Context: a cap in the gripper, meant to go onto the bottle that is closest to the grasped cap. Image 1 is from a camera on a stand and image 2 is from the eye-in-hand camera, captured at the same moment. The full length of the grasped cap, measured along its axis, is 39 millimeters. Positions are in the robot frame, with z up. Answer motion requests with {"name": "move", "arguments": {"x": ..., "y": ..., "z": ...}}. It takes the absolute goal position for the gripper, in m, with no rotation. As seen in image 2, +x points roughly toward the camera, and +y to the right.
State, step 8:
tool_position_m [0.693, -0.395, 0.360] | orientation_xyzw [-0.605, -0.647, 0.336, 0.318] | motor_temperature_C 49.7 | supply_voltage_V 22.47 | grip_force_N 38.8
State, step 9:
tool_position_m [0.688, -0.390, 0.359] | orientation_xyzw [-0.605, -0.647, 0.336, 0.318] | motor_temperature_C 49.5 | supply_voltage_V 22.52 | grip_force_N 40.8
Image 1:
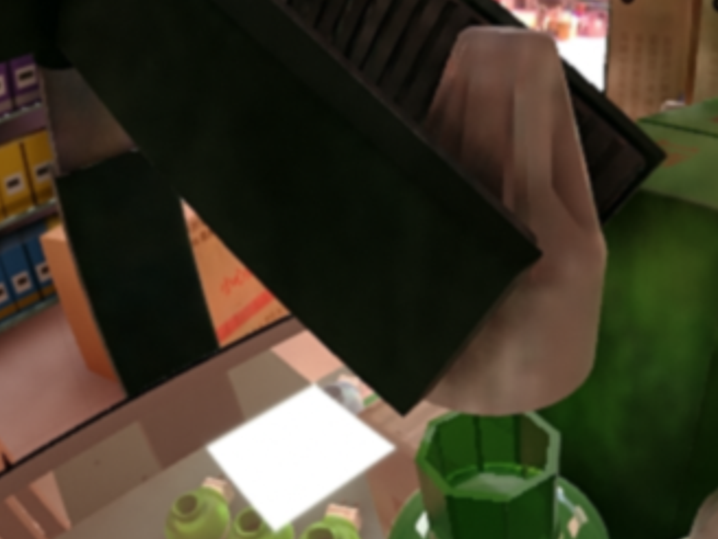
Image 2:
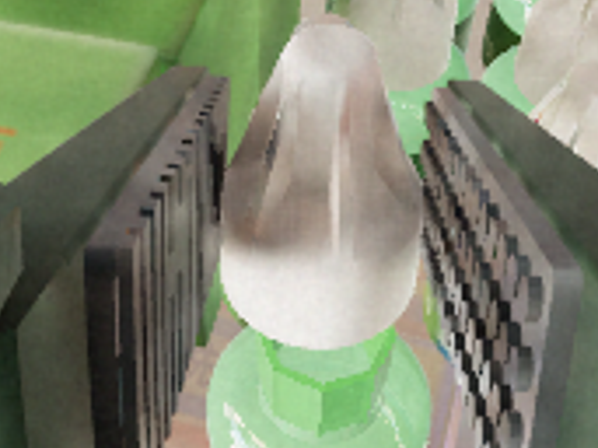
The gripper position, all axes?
[0.688, -0.390, 0.359]
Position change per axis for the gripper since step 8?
[-0.005, 0.005, -0.001]
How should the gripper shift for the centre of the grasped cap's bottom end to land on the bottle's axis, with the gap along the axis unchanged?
{"name": "move", "arguments": {"x": 0.688, "y": -0.388, "z": 0.359}}
